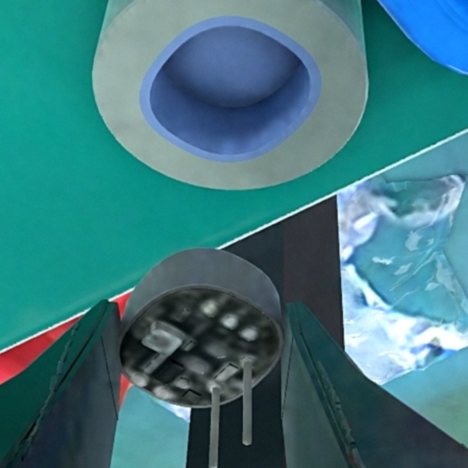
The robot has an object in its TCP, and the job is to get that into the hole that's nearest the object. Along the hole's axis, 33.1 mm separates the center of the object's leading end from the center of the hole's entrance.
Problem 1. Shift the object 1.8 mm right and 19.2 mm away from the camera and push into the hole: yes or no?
No. That move goes the wrong way. Tilt the object's tail end 8.7 degrees away from the camera, pivoting on its leading end. Move the object 1.8 mm right and 19.2 mm toward the camera. Then slide it straight in.
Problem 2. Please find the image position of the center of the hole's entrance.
[229, 94]
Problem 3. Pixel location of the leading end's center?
[201, 305]
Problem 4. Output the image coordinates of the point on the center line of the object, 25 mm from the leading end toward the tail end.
[193, 423]
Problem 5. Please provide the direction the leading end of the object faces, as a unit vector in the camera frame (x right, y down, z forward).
[0.04, -0.58, 0.81]
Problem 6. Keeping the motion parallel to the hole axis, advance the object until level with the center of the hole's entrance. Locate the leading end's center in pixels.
[213, 169]
